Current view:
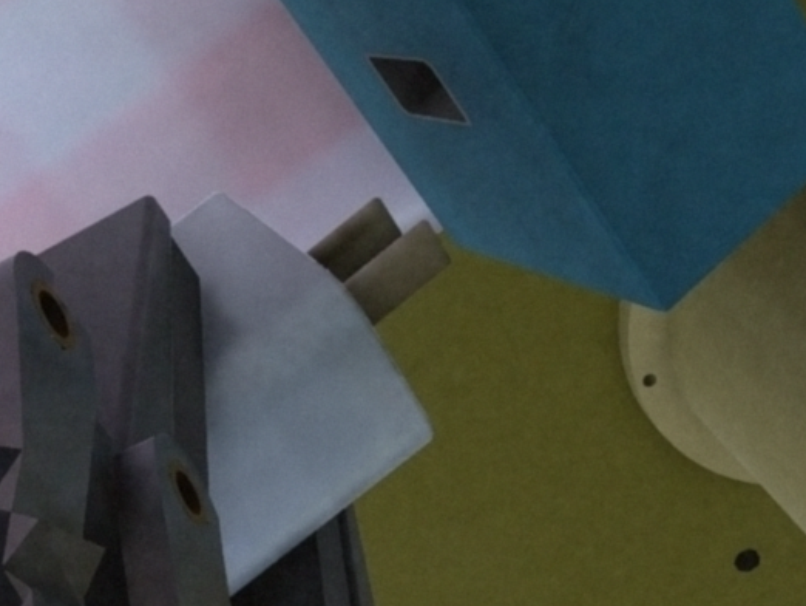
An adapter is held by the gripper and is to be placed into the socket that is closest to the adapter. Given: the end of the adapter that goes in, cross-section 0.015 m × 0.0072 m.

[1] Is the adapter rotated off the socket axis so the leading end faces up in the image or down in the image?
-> Down
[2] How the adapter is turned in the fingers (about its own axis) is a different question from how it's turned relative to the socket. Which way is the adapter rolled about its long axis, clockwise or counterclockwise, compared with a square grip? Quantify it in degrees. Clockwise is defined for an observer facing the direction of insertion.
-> Counterclockwise, 3°
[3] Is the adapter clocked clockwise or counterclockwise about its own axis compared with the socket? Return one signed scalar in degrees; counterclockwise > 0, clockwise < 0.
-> -5
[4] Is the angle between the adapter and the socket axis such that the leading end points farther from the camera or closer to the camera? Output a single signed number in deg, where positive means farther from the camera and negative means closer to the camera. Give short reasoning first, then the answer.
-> Leading end at [416, 226]
30 mm back along its center line: [222, 372]
If it were straight, that would be at [236, 389]
The difference has a component of 0.8 px farther from the camera
At about 0.86 px/mm, that's 0.8 / 0.86 = 0.9 mm
Its rear end leans asin(0.9 / 30) = 2° that way, so its leading end points closer to the camera
Answer: -2
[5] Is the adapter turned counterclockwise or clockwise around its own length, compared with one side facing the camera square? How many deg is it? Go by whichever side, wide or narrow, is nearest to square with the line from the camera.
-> Clockwise, 27°
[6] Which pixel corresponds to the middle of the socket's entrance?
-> [416, 88]
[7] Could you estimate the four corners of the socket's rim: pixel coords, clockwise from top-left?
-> [366, 56], [426, 61], [468, 123], [406, 112]
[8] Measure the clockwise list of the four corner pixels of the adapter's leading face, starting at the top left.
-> [378, 191], [429, 218], [455, 263], [404, 234]
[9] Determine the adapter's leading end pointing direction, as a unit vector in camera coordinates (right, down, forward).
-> [0.80, -0.60, 0.04]
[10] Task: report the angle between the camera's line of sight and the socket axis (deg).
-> 72°
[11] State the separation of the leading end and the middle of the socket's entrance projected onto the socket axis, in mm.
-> 11.5 mm
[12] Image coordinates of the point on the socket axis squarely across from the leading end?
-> [348, 149]
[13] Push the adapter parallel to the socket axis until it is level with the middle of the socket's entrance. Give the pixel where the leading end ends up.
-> [484, 165]
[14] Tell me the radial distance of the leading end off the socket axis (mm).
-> 12.7 mm
